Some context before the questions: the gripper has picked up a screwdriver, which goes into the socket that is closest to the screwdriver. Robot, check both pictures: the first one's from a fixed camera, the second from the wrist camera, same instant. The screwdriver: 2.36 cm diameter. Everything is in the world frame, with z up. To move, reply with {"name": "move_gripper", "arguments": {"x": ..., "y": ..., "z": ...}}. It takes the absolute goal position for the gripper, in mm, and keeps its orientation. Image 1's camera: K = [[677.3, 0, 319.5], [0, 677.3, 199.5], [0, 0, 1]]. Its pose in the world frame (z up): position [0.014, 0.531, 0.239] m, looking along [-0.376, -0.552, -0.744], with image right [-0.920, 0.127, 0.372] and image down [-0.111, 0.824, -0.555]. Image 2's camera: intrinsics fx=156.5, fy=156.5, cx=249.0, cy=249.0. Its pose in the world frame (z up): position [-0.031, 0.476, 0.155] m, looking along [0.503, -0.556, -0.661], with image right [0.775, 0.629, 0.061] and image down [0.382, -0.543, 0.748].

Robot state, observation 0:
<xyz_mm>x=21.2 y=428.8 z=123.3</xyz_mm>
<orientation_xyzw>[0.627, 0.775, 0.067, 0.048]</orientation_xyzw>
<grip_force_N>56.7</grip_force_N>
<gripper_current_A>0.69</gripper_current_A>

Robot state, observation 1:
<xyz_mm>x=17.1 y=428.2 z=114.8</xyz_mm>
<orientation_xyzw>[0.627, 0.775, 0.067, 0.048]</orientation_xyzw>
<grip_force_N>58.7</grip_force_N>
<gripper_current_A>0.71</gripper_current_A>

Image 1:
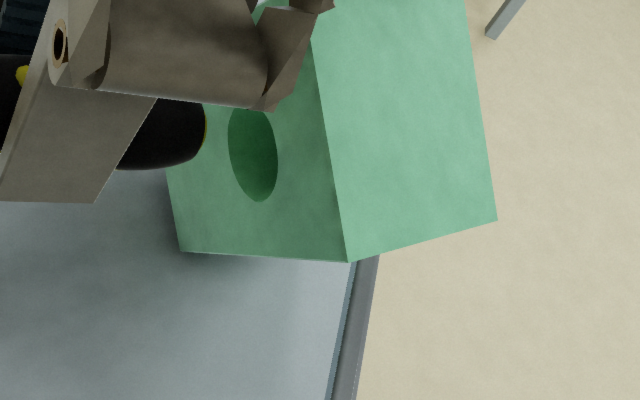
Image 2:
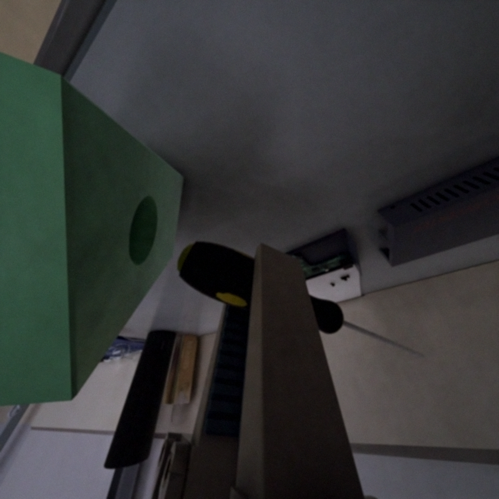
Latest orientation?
[0.627, 0.775, 0.067, 0.048]
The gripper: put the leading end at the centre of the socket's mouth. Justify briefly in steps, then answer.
Now at x=17.1 y=428.2 z=114.8
Move by x=-14.6 y=0.3 z=-4.9
x: 17.1 - 14.6 = 2.5
y: 428.2 + 0.3 = 428.5
z: 114.8 - 4.9 = 109.9
=> {"name": "move_gripper", "arguments": {"x": 2.5, "y": 428.5, "z": 109.9}}
